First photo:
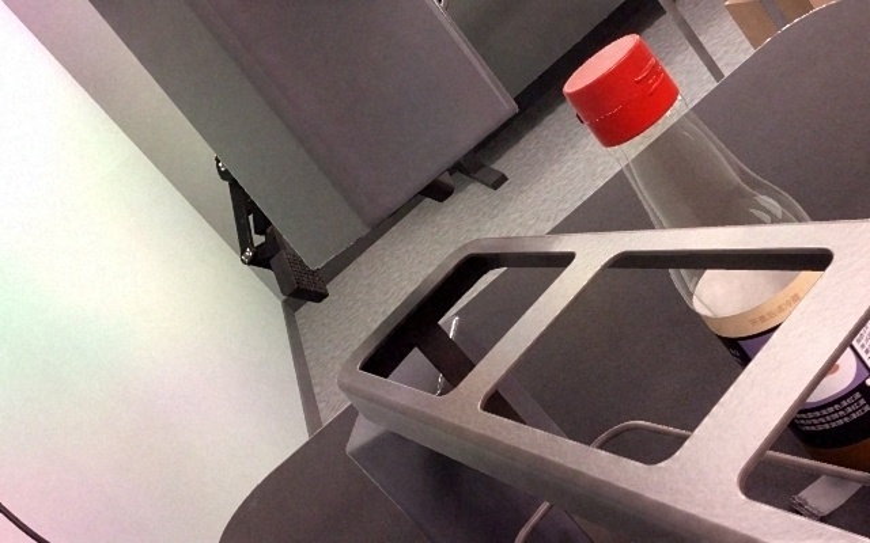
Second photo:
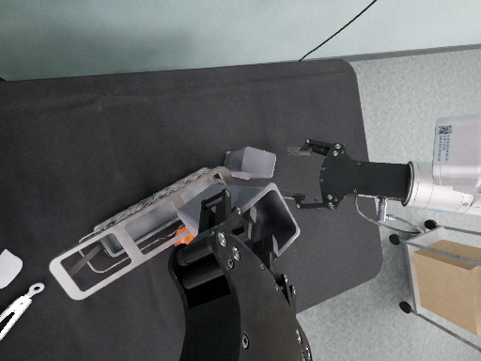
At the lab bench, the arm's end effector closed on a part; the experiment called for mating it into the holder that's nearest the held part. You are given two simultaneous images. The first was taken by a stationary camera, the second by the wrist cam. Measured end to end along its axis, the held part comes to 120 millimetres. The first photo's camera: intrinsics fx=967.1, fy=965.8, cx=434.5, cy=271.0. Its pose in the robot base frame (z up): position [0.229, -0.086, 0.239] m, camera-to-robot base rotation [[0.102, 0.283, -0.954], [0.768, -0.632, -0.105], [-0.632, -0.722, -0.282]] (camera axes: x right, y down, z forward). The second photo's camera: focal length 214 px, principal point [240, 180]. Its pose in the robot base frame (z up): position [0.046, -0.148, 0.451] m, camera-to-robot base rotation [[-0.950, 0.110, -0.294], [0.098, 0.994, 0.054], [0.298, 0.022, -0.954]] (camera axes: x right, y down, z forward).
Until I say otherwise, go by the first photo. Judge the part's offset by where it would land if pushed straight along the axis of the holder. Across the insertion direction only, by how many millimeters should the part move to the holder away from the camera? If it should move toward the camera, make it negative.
+10.9 mm
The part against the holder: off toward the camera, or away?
toward the camera
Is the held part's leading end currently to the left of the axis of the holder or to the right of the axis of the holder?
right
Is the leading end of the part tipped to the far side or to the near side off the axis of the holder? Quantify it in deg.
10.5° to the near side
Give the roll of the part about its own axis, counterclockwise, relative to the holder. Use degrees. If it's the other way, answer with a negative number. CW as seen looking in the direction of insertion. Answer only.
5.1
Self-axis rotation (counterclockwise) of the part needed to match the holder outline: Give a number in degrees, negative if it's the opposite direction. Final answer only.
-5.1
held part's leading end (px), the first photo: [409, 196]
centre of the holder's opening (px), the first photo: [458, 316]
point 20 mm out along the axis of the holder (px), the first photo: [406, 257]
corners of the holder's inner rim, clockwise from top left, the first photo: [466, 253], [583, 252], [447, 400], [354, 369]
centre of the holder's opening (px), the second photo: [208, 197]
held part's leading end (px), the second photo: [205, 210]
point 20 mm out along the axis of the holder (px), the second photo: [210, 198]
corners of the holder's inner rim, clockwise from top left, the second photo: [179, 194], [219, 171], [235, 200], [196, 223]
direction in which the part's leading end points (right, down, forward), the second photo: [-0.47, -0.03, 0.88]
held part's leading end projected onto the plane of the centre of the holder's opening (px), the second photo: [201, 206]
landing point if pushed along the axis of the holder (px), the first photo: [499, 300]
